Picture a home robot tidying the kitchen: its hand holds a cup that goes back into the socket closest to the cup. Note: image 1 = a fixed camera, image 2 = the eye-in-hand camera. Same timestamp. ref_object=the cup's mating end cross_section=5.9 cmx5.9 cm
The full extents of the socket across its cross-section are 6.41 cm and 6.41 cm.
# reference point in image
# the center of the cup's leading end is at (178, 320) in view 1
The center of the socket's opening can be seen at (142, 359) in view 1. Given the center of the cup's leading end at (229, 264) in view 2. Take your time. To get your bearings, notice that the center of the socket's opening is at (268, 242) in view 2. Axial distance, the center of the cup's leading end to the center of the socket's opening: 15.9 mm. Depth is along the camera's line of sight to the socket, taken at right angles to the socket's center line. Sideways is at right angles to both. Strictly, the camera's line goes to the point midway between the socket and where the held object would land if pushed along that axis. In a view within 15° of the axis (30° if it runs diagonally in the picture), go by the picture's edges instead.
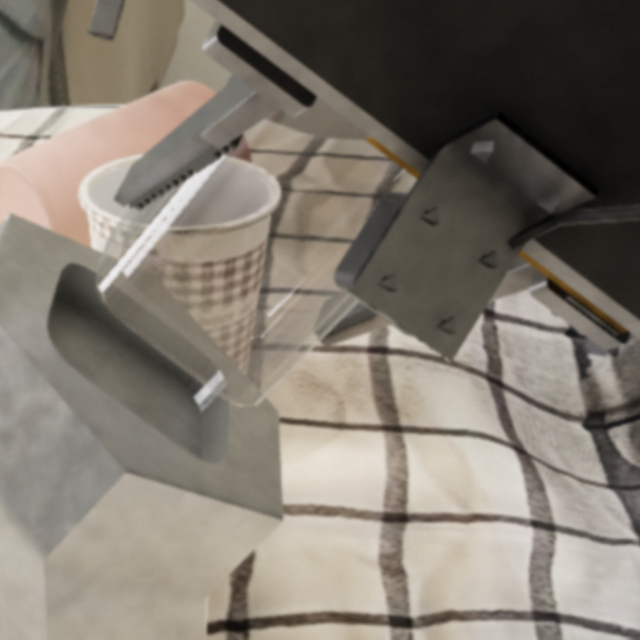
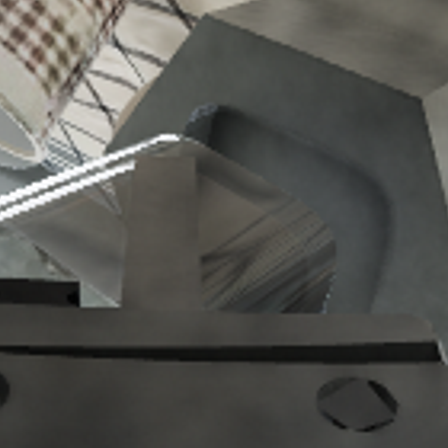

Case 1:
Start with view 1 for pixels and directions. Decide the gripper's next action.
Twist the cup 3.2° anticlockwise, as seen from its tail end. Then guide it straight in.
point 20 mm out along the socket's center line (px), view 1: (186, 311)
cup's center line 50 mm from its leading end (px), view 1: (291, 192)
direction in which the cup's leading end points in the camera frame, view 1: [-0.63, 0.72, 0.29]
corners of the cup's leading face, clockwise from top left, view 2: (160, 116), (353, 225), (296, 405), (134, 293)
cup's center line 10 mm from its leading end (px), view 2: (203, 281)
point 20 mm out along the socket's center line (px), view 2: (221, 273)
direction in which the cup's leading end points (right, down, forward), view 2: [0.62, -0.31, 0.72]
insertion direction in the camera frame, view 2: [0.61, -0.30, 0.74]
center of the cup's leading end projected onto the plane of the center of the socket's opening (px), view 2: (266, 240)
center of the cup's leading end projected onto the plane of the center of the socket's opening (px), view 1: (143, 358)
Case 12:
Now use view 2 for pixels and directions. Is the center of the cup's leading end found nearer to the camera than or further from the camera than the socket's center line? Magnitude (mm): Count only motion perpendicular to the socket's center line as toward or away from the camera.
further, 0.3 mm
